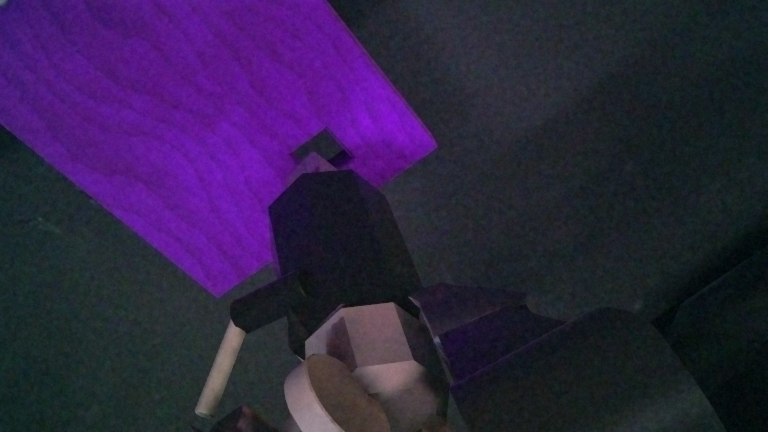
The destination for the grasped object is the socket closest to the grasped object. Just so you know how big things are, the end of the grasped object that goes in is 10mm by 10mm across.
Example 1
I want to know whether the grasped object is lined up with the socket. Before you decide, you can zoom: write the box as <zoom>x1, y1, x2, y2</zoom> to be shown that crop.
<zoom>180, 90, 380, 290</zoom>
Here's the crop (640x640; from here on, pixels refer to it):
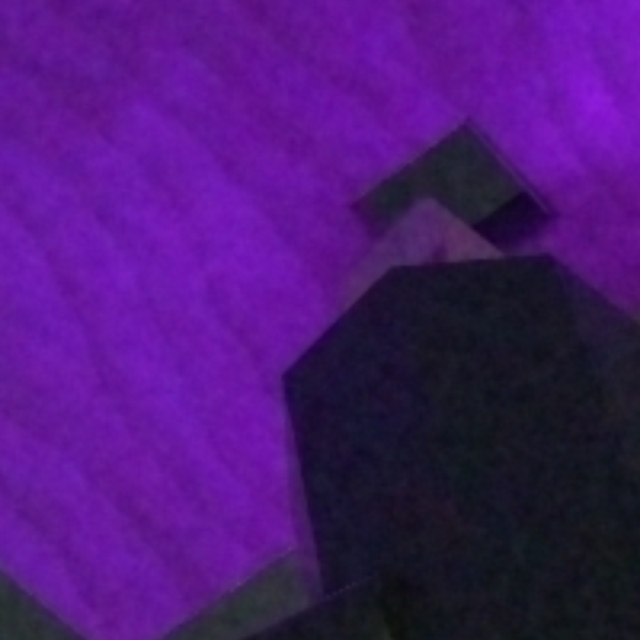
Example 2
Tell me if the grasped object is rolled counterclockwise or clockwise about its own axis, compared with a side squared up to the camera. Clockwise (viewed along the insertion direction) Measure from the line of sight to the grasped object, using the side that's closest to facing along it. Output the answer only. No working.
counterclockwise
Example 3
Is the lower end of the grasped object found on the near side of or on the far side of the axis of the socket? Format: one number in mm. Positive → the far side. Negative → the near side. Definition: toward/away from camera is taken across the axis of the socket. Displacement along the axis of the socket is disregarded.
0
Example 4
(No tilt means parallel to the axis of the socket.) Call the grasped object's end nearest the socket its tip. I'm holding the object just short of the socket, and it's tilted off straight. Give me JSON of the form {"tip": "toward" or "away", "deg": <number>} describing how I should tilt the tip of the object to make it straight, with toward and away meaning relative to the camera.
{"tip": "toward", "deg": 4}
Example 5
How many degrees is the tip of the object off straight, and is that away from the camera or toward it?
4°, away from the camera
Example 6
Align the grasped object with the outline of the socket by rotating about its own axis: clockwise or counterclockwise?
clockwise
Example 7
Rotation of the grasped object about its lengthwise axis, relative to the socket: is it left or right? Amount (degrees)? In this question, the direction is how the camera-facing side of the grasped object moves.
9 degrees left
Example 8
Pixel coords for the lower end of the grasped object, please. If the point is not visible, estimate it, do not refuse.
[422, 251]
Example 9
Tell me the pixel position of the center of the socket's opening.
[451, 214]
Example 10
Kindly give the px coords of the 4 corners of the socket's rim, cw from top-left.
[346, 209], [468, 123], [554, 219], [435, 302]
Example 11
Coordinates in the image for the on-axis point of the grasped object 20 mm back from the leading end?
[463, 389]
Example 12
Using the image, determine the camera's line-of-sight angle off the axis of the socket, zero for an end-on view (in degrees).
34
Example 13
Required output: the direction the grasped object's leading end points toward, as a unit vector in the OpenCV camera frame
[-0.21, -0.53, 0.82]
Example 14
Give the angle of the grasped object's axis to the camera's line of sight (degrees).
31
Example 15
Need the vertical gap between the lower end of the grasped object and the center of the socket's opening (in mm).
4
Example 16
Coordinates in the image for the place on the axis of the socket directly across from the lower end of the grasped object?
[458, 239]
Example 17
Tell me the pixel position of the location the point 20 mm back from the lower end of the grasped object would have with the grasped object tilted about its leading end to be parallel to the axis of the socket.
[466, 406]
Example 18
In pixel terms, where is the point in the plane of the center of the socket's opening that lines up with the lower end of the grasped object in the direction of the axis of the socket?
[415, 226]
